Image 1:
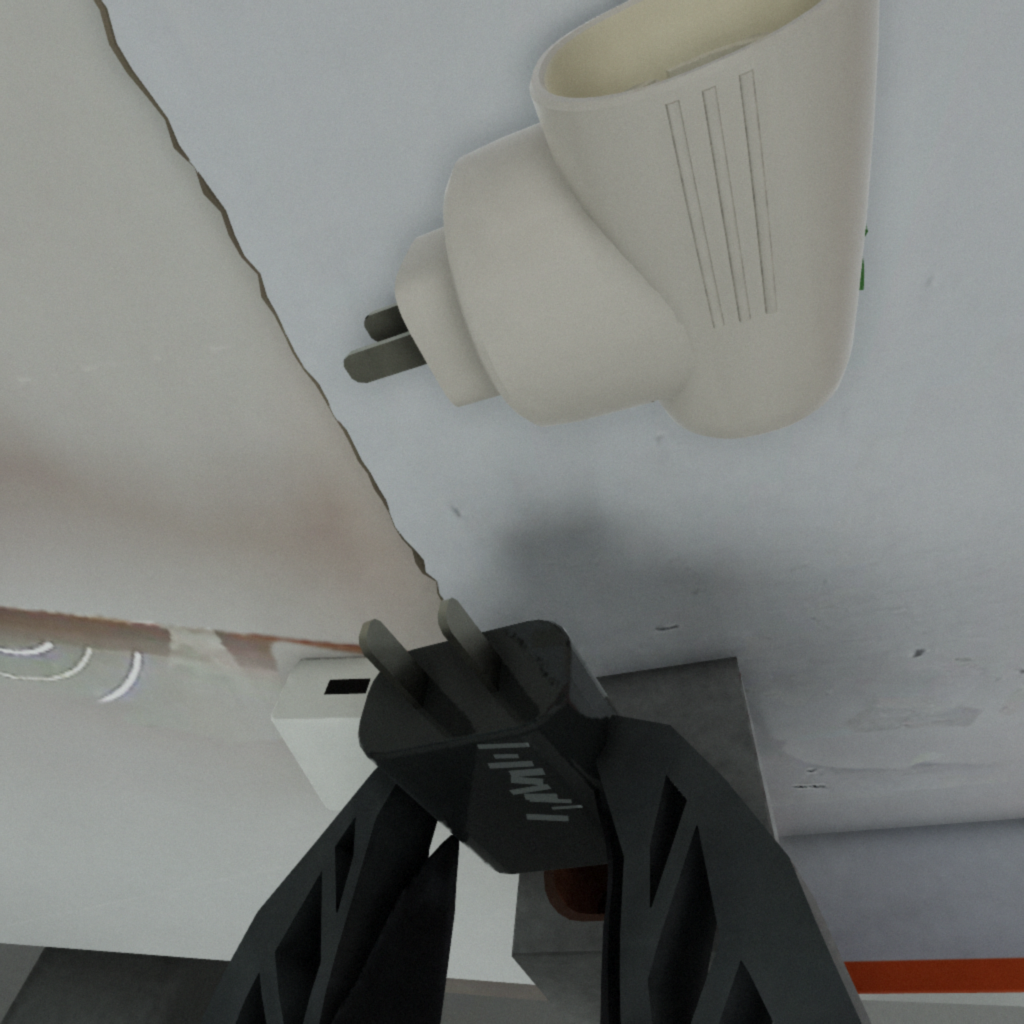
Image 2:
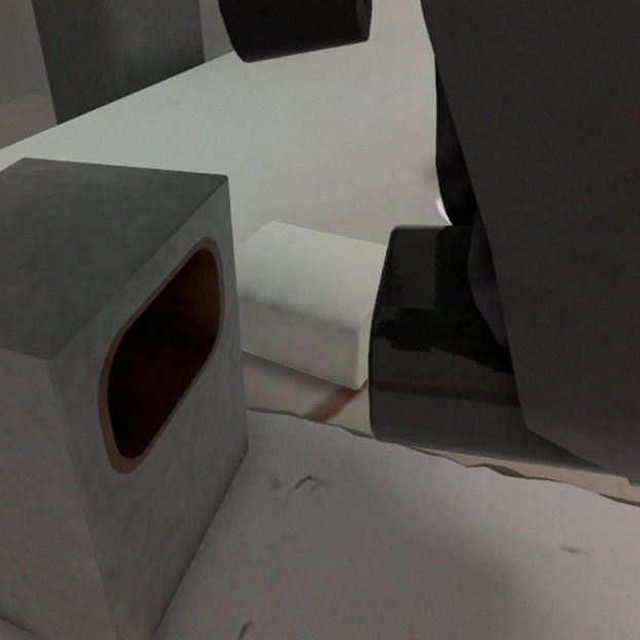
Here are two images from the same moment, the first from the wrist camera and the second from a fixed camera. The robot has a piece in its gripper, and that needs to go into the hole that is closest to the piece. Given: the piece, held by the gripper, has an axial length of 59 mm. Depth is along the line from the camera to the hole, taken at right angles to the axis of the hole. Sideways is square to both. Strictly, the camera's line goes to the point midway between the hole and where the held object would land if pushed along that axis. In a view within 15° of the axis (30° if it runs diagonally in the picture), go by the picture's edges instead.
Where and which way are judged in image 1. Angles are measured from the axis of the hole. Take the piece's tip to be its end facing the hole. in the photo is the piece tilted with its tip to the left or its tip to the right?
right
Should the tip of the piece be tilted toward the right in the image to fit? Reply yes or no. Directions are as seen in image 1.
no
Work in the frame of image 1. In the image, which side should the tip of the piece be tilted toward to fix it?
Left
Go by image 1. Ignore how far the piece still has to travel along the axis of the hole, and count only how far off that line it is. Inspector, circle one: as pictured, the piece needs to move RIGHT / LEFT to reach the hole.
Right
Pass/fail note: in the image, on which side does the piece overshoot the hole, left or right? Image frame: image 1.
Left
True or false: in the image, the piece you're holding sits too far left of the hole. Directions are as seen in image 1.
True
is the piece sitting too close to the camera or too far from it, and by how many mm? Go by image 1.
too close to the camera, 4.4 mm
